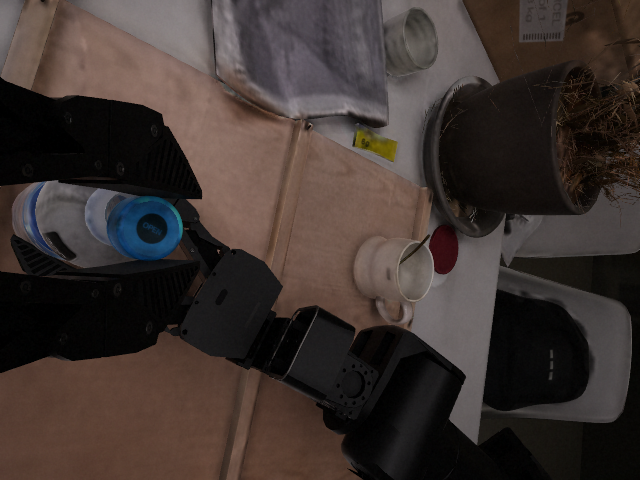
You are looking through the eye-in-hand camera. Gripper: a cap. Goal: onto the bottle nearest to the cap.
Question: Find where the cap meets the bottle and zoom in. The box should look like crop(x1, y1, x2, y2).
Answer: crop(60, 150, 200, 290)
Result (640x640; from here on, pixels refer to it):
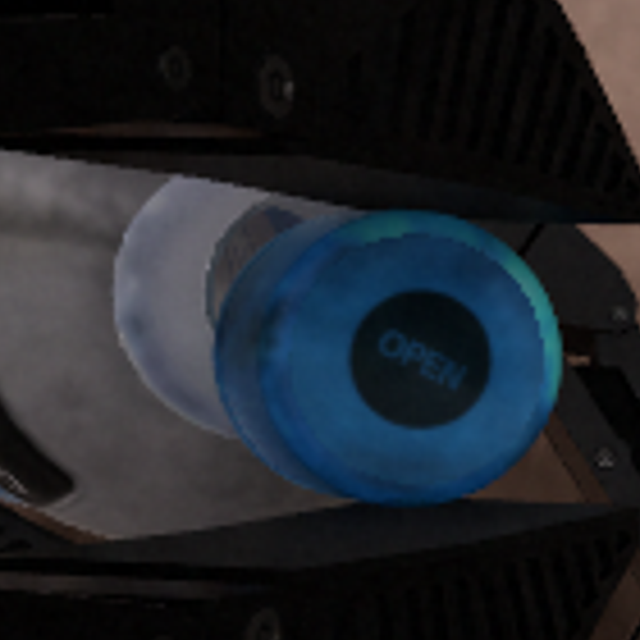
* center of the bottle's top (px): (322, 296)
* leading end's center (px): (367, 354)
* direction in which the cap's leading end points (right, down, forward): [-0.65, -0.05, 0.76]
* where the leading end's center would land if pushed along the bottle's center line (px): (357, 354)

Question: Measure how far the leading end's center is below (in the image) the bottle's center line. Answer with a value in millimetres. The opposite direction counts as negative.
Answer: +6

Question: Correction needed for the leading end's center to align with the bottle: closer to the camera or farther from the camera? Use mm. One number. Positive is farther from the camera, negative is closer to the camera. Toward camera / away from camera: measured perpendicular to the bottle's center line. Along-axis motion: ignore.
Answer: -4

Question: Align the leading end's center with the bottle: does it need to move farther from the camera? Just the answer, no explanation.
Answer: no
